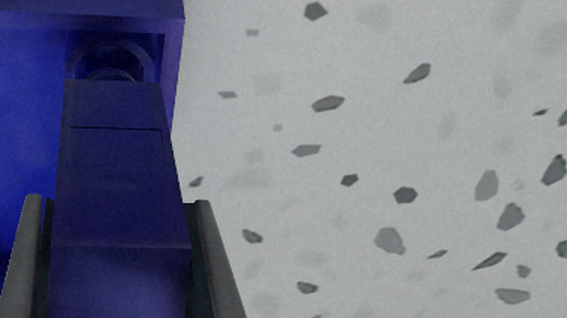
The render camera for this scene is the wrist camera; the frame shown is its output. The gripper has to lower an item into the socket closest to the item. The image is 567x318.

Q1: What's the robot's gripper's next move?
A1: Tilt the item's rear end 17 degrees further from the camera, pivoting on its leading end. Shift the item 2.2 mm further from the camera. Then guide it straight in.
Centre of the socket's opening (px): (109, 74)
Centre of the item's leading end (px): (109, 94)
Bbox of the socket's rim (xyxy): [74, 46, 144, 101]
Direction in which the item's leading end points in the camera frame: [-0.05, -0.38, 0.92]
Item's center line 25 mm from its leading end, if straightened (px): (109, 142)
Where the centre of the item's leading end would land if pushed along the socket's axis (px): (109, 69)
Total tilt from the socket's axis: 17 degrees
